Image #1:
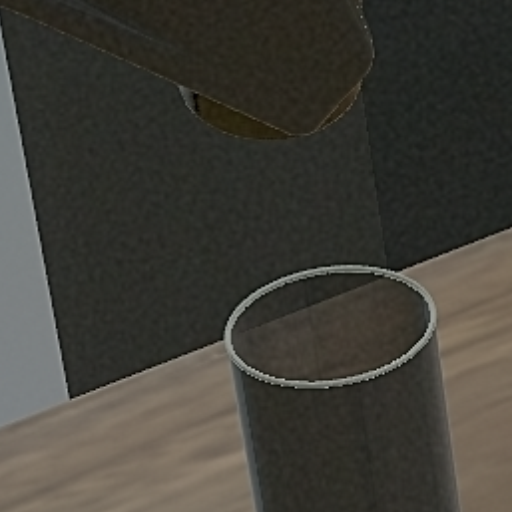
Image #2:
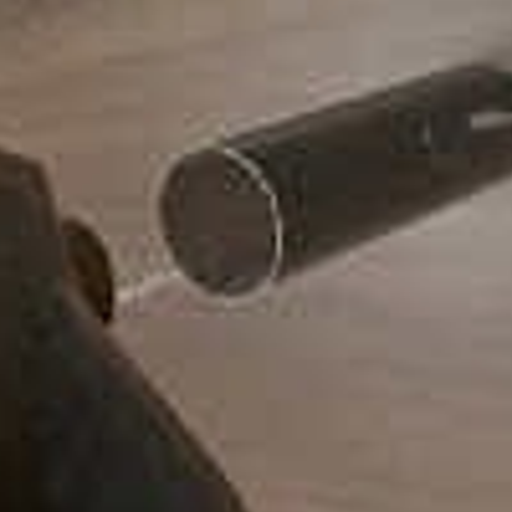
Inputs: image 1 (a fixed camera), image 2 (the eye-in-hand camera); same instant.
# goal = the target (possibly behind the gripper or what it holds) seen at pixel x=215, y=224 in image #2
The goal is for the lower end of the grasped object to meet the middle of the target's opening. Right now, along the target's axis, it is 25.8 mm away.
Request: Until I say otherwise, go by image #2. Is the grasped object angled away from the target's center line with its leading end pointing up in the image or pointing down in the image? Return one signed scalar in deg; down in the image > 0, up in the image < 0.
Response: 14

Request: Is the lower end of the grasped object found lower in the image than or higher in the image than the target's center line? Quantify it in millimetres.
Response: lower, 1.0 mm

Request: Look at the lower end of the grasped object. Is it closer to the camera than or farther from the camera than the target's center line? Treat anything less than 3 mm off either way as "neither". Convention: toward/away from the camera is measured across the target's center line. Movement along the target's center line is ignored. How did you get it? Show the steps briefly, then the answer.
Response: Image #2: leading end at (65, 292), target at (215, 224)
Image #1: leading end at (270, 79), target at (329, 324)
Let g be the gap along the axis, d the offset away from image #2's camera, and s the offset downward in image #2
s ≈ 1.0 mm
In image #2 it looks 16.6 mm out along the axis: 0.69 g + 0.72 d = 16.6
In image #1 it looks -1.9 mm across the axis (right is positive): 0.82 d - 0.57 s = -1.9
Solving: g = 25.8 mm, d = -1.6 mm
So: neither
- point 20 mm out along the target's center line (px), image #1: (300, 132)
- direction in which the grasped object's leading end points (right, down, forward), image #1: [0.00, 0.68, 0.73]
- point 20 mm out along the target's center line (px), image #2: (92, 271)
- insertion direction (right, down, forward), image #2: [0.77, -0.29, 0.57]
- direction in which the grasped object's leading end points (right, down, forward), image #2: [0.80, -0.05, 0.59]
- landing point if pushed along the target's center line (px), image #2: (228, 229)
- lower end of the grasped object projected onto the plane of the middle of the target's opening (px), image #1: (308, 327)
